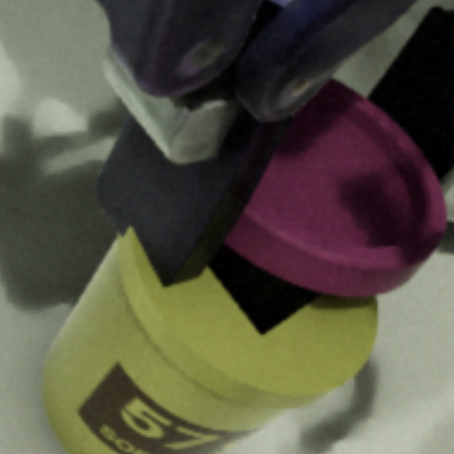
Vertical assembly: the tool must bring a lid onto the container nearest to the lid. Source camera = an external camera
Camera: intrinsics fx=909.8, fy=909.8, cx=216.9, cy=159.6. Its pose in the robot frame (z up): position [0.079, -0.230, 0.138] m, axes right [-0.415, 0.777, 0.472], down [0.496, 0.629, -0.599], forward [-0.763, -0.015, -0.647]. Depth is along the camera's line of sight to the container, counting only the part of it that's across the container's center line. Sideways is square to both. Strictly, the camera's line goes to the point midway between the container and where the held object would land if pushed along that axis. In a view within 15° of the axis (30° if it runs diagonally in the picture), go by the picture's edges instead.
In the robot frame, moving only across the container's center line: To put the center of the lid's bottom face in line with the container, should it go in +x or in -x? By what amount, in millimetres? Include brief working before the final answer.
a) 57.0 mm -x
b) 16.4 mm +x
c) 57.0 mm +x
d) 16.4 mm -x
Move right ≈ 5.0 mm, along [0.10, 0.99, 0.00]
Move away from the camera ≈ -16.1 mm, along [-0.99, 0.10, 0.00]
x: 5.0 × 0.1 + -16.1 × -0.99 = 16.4 mm
Answer: b
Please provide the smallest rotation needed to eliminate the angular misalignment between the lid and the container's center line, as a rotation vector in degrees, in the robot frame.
[-7, 4, 0]
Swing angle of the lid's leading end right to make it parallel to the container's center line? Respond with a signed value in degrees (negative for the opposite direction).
-7
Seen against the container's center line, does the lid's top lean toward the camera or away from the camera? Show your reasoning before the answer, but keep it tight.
Leading end at (297, 178)
10 mm back along its center line: (324, 136)
If it were straight, that would be at (329, 142)
The difference has a component of 2.2 px away from the camera
At about 3.5 px/mm, that's 2.2 / 3.5 = 0.6 mm
Its top leans asin(0.6 / 10) = 3° that way, so its leading end points toward the camera
Answer: Away
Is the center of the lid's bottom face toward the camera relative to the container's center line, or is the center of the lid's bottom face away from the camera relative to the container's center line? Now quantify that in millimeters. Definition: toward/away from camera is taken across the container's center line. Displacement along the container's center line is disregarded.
Away, 16.1 mm
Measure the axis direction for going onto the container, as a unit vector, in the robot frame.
[0.00, 0.00, -1.00]
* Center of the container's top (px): (260, 262)
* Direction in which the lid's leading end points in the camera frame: [-0.41, 0.70, 0.58]
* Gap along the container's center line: 5.0 mm
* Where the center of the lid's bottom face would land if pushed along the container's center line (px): (281, 195)
